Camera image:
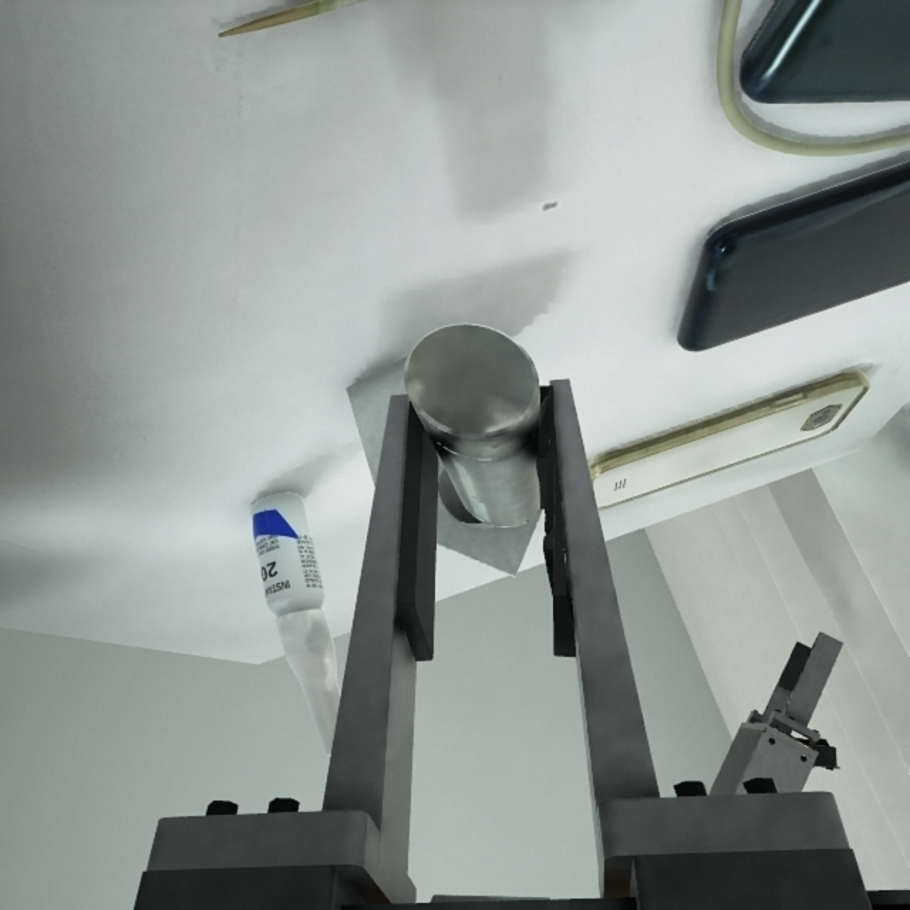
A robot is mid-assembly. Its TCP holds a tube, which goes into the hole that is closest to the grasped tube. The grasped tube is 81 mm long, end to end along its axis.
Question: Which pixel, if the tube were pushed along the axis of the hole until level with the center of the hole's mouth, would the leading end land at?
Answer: [484, 488]
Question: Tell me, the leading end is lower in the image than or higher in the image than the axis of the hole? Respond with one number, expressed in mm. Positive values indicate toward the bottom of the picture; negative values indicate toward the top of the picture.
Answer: -0.5
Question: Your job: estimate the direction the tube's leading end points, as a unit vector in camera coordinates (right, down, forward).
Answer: [0.10, 0.30, 0.95]
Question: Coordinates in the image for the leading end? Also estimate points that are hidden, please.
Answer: [500, 491]
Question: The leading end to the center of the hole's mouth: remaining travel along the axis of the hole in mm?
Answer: Can't tell exactly from nearly end-on: probably 10 to 35 mm. A side view would help.
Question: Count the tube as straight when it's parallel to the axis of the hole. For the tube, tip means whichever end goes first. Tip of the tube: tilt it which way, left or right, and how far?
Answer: 13.2° to the left
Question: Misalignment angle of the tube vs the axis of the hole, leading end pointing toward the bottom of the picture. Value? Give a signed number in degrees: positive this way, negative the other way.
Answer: 16.8
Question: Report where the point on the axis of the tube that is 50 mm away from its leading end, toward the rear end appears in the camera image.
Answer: [489, 428]
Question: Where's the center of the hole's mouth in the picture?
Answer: [479, 490]
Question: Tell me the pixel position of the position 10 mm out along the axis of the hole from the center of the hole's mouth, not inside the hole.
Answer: [485, 491]
